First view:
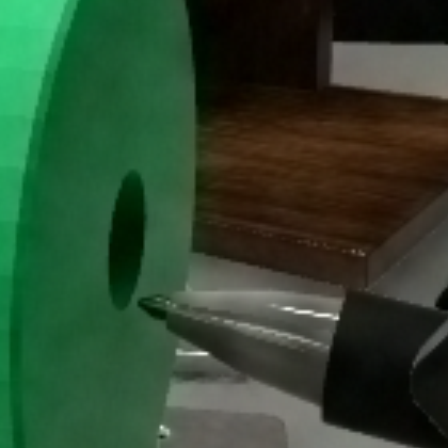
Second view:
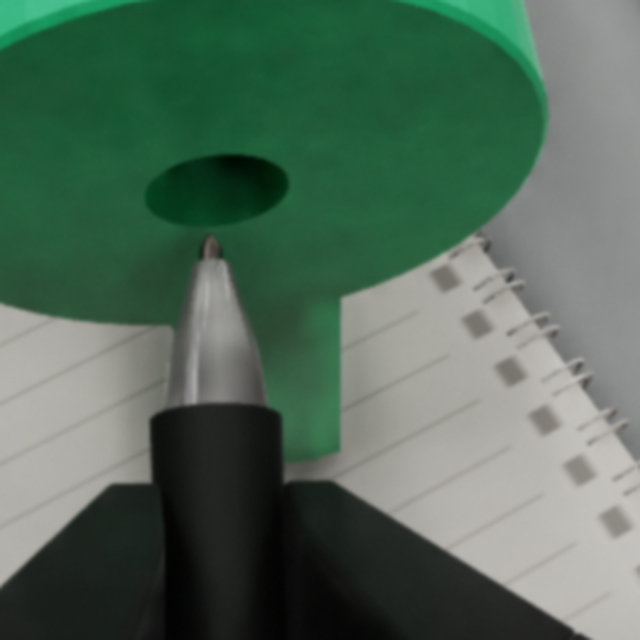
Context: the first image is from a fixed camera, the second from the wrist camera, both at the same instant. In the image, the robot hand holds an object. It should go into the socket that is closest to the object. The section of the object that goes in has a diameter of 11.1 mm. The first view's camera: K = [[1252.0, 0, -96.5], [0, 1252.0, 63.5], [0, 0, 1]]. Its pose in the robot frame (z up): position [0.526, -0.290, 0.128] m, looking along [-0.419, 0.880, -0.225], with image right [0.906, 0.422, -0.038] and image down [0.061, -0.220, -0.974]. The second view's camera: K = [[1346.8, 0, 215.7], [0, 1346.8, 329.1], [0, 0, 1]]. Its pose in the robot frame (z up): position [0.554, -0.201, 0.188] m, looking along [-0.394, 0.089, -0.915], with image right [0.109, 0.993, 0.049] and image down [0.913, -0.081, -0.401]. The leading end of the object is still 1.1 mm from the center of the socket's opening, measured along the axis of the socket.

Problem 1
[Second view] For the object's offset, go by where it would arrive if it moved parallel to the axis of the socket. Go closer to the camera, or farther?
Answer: Closer.

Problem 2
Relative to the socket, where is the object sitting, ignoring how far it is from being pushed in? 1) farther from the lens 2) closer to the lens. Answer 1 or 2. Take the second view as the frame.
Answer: 1
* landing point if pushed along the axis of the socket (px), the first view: (126, 300)
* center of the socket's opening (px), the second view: (217, 192)

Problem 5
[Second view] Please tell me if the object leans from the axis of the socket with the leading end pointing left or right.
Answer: right
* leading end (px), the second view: (210, 234)
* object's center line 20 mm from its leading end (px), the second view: (216, 457)
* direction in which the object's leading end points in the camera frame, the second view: [-0.03, -0.95, 0.31]

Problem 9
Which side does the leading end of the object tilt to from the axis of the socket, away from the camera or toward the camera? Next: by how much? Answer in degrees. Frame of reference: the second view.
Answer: toward, 4.7 degrees

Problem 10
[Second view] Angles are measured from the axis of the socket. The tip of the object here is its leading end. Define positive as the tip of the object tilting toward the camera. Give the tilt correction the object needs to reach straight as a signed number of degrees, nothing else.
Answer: -4.7
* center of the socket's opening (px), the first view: (127, 240)
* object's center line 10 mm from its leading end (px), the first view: (253, 332)
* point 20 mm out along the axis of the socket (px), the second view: (244, 415)
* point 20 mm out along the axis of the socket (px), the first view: (373, 270)
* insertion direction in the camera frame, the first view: [-0.91, -0.06, 0.42]
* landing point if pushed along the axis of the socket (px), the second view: (209, 223)
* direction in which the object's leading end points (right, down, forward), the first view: [-0.87, -0.17, 0.46]
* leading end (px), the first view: (138, 302)

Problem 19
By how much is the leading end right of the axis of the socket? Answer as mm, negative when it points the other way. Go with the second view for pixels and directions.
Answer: -1.0

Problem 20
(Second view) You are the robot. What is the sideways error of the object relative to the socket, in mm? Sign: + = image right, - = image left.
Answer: -1.0 mm
